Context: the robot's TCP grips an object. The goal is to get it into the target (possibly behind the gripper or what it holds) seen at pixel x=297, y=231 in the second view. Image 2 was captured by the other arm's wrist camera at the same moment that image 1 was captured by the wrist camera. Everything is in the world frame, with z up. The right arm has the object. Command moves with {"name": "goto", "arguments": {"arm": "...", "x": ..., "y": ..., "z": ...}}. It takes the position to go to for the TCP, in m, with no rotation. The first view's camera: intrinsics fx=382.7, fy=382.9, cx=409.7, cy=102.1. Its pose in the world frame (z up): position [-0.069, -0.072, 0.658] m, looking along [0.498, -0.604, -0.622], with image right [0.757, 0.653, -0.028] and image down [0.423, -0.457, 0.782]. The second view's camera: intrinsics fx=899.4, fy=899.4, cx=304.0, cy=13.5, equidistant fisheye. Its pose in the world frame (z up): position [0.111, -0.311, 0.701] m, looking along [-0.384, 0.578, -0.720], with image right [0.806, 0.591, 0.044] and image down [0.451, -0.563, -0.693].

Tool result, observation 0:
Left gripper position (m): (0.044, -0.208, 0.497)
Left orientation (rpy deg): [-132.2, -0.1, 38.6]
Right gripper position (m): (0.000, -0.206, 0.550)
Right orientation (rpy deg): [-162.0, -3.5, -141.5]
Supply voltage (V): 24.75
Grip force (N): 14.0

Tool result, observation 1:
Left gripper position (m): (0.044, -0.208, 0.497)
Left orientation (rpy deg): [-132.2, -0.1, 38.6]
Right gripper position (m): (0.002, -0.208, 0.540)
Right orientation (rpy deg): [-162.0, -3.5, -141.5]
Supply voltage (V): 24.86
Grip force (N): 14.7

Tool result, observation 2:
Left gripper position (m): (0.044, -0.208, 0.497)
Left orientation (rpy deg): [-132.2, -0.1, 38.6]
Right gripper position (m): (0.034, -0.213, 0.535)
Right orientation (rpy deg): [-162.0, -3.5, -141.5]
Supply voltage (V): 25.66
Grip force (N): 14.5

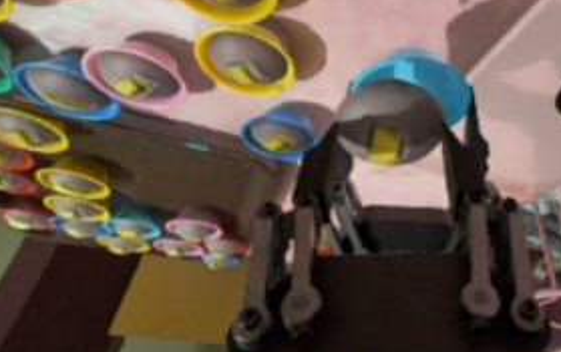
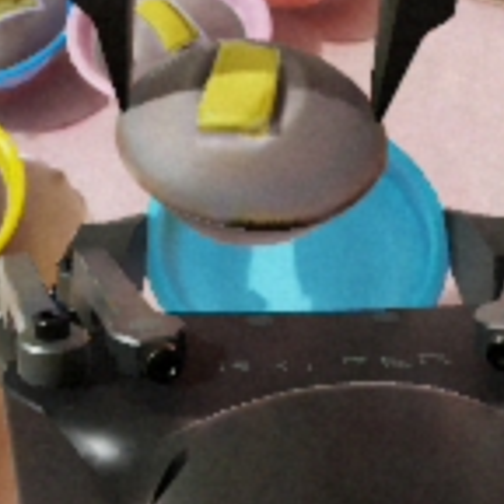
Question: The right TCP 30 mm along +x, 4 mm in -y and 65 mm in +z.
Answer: {"name": "goto", "arguments": {"arm": "right", "x": 0.064, "y": -0.217, "z": 0.600}}
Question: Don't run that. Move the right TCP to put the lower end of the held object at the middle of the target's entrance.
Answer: {"name": "goto", "arguments": {"arm": "right", "x": 0.048, "y": -0.212, "z": 0.526}}
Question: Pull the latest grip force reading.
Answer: 14.5 N
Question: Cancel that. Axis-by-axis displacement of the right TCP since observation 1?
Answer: (0.032, -0.005, -0.005)
